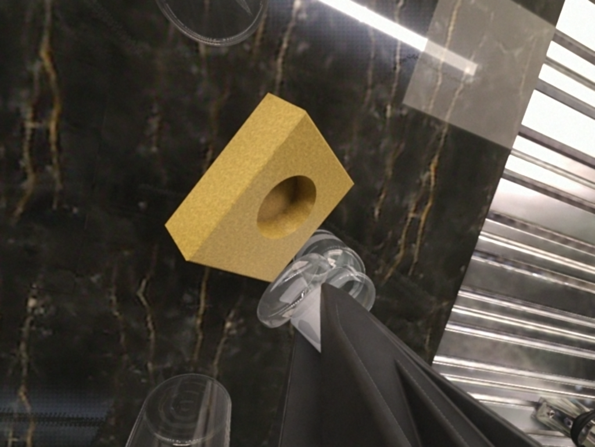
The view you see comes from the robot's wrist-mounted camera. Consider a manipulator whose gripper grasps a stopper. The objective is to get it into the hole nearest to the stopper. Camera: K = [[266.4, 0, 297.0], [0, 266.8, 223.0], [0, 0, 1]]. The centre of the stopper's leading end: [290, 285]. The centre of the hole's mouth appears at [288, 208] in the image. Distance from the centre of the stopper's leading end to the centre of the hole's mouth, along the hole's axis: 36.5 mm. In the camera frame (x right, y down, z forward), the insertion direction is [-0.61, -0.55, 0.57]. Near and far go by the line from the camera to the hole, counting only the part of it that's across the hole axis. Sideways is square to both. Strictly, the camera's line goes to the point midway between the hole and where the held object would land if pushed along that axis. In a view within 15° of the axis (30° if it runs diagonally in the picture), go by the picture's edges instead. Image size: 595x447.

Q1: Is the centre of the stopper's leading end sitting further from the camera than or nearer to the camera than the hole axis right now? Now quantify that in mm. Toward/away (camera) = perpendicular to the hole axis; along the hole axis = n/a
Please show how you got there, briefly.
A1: Leading end at [290, 285], hole at [288, 208]
Gap along the axis ≈ 36.5 mm
Pushed straight in, it lands at [247, 237]
Its miss has a component of 8.8 px nearer to the camera
Scale that way ≈ 1.2 px/mm
Offset = 8.8 / 1.2 = 7.3 mm
Final answer: 7.3 mm nearer
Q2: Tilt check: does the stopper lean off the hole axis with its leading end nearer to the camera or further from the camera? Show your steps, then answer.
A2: Leading end at [290, 285]
10 mm back along its center line: [306, 301]
If it were straight, that would be at [305, 302]
The difference has a component of 1.0 px further from the camera
At about 0.95 px/mm, that's 1.0 / 0.95 = 1.1 mm
Its back end leans asin(1.1 / 10) = 6° that way, so its leading end points nearer to the camera
Final answer: Nearer
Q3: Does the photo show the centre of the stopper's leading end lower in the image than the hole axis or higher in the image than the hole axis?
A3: Lower
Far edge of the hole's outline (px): [301, 225]
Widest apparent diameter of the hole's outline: 74 px
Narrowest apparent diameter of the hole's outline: 46 px
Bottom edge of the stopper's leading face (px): [260, 319]
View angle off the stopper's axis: 69 deg
